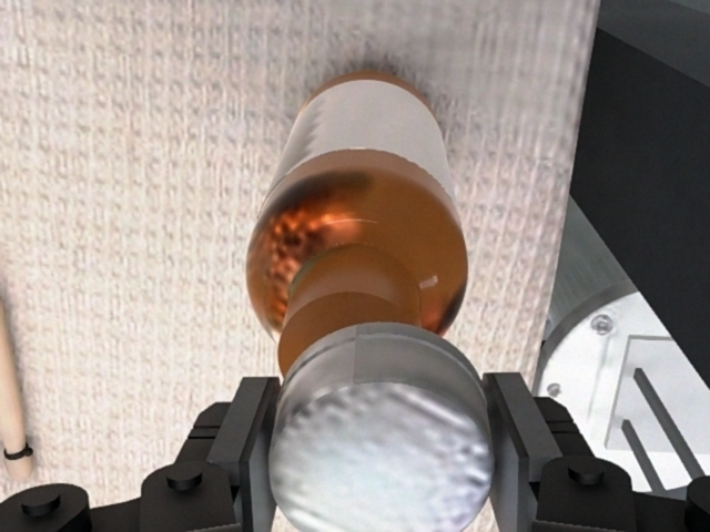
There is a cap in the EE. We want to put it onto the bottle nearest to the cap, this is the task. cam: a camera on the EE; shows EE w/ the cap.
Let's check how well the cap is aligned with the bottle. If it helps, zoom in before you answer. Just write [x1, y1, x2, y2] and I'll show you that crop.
[190, 140, 540, 490]
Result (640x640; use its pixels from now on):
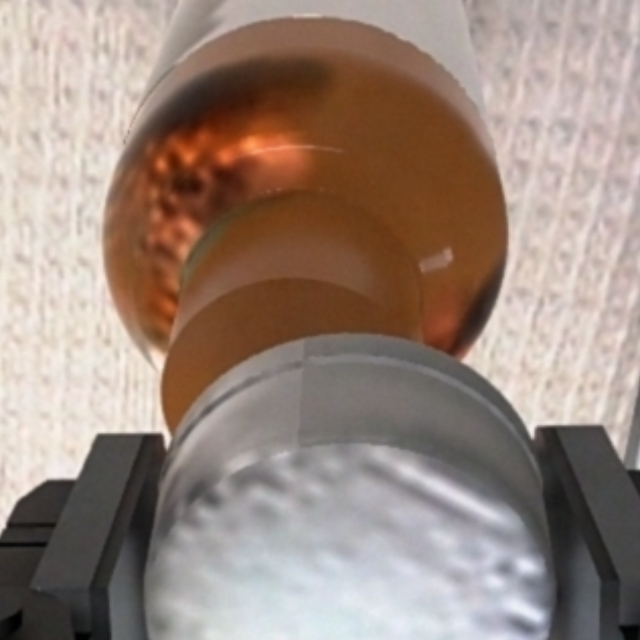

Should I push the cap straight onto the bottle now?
Not yet. Move the cap 6.5 mm left and 5.9 mm to the far side. Then push it straight on.
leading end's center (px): (350,500)
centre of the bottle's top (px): (293,396)
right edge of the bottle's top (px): (427,395)
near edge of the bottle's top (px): (291,276)
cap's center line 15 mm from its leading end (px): (353,589)
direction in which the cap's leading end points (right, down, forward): [0.01, -0.41, 0.91]
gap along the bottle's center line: 30.7 mm
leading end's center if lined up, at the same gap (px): (290,545)
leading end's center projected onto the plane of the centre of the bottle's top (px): (344,356)
